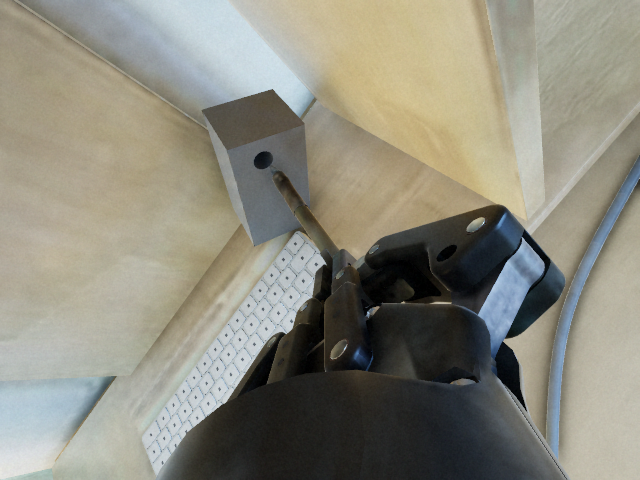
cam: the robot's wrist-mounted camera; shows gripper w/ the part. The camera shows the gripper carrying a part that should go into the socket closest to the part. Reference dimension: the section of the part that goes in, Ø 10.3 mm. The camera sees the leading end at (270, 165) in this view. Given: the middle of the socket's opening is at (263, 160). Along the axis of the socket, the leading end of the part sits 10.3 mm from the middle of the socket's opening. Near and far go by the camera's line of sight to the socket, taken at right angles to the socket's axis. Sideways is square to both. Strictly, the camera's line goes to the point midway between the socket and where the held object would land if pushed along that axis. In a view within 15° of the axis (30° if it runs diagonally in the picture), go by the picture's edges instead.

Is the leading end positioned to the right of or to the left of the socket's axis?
Right
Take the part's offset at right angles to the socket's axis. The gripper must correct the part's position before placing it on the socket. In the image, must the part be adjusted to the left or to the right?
To the left
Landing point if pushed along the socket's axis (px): (265, 157)
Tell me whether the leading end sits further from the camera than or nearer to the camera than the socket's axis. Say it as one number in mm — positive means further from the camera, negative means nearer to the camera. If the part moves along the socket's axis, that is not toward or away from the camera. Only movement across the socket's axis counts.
-1.0
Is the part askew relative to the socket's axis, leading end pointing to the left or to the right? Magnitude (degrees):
1 degree right
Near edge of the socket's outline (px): (258, 153)
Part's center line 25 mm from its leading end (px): (285, 186)
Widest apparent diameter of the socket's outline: 21 px
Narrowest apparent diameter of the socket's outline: 16 px
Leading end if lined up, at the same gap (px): (269, 168)
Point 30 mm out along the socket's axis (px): (280, 184)
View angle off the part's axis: 42 degrees
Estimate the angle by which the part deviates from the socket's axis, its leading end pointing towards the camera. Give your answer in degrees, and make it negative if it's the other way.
0
